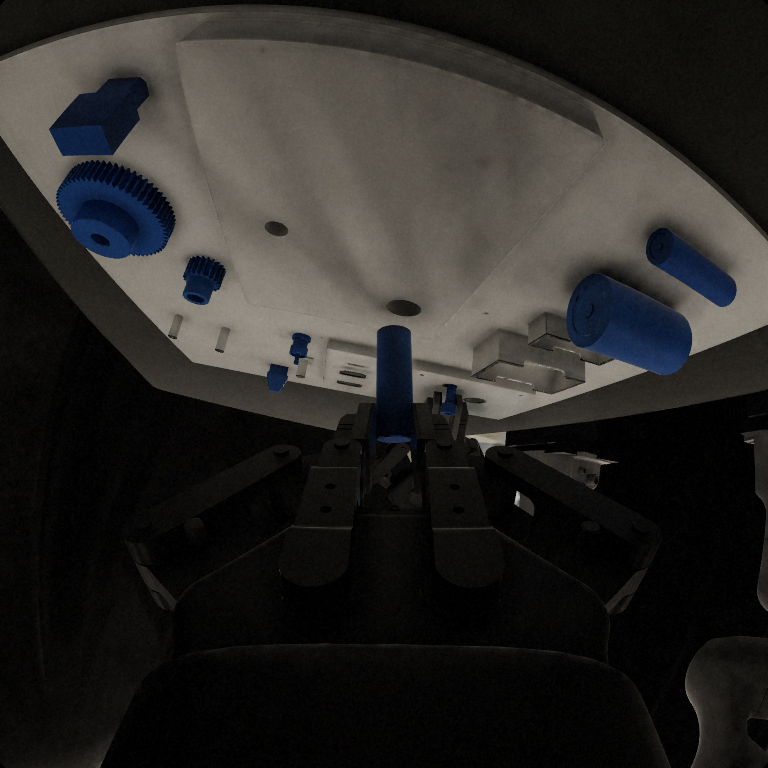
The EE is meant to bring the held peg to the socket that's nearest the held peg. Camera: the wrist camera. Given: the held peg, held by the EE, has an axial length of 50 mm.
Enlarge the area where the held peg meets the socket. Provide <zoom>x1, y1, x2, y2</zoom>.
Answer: <zoom>280, 270, 500, 490</zoom>
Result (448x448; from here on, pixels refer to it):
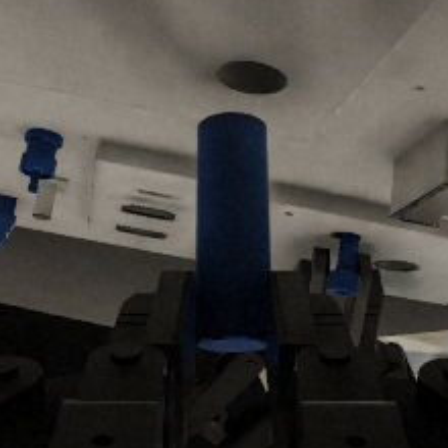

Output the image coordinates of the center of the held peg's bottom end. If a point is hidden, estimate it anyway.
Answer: [231, 126]

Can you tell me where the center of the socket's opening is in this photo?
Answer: [251, 78]

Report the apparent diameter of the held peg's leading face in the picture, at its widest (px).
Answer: 70 px

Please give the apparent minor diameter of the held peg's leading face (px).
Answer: 31 px

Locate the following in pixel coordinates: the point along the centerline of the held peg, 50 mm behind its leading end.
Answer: [232, 344]

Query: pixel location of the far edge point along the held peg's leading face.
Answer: [230, 141]

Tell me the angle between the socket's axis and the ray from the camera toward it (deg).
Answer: 63°

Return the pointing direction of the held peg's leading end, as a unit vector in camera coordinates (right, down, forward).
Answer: [0.00, -0.95, 0.31]

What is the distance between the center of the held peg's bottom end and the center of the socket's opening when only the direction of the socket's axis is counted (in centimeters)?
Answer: 1.28 cm

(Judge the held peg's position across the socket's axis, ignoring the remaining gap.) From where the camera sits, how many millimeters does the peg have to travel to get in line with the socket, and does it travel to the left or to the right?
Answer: 3.0 mm, to the right

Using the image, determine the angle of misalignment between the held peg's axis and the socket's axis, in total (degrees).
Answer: 9°
